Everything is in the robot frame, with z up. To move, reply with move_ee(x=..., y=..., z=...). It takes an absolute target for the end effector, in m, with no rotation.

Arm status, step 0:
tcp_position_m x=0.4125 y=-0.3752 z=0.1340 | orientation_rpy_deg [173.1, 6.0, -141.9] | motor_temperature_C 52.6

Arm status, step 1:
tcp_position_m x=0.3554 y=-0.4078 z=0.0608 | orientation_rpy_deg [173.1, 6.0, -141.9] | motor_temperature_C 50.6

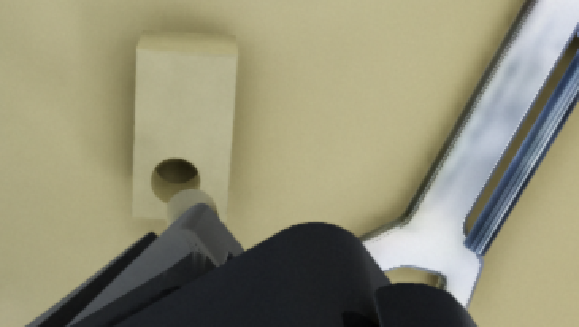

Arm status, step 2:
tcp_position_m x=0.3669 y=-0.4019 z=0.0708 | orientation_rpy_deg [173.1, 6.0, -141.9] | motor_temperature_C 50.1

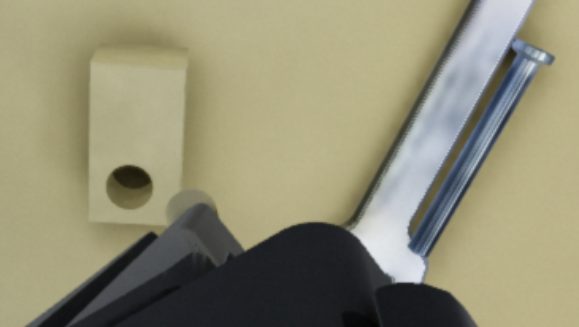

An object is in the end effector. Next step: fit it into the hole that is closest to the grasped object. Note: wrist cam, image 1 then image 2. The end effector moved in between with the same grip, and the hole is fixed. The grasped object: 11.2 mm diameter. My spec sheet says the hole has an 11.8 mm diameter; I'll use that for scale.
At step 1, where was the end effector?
x=0.3554 y=-0.4078 z=0.0608

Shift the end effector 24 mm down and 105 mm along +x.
move_ee(x=0.4719, y=-0.4019, z=0.0468)
